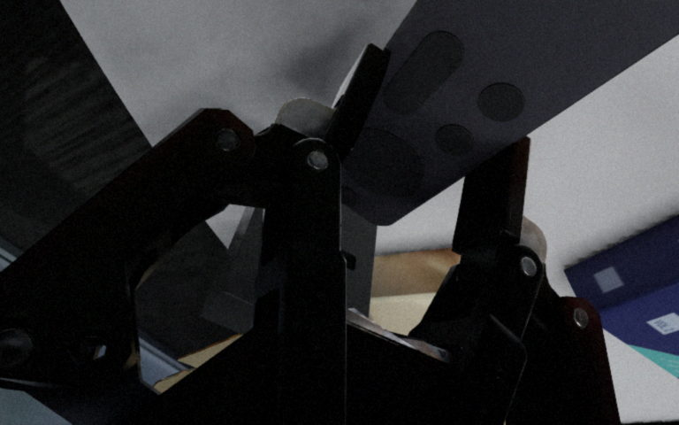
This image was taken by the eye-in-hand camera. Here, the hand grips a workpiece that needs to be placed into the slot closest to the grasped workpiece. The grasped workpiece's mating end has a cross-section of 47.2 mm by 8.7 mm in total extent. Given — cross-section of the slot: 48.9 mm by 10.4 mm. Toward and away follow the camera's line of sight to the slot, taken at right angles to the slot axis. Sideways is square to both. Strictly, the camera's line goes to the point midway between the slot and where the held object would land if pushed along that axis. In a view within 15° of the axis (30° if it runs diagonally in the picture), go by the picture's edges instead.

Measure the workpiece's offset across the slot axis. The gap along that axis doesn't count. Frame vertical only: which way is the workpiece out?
Toward the top

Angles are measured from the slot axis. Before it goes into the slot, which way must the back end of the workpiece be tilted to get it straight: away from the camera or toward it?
The back end must be tilted 17° away from the camera.

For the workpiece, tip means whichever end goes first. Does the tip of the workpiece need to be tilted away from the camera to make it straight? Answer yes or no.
no

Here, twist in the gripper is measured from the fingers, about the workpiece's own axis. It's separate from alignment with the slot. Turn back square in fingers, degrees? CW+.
-11°

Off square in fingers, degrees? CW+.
+11°

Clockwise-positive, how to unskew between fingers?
-11°

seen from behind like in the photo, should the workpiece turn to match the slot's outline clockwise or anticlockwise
anticlockwise

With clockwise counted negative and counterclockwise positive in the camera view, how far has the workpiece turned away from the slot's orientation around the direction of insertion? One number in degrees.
-11°

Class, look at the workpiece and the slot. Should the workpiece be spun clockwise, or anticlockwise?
anticlockwise
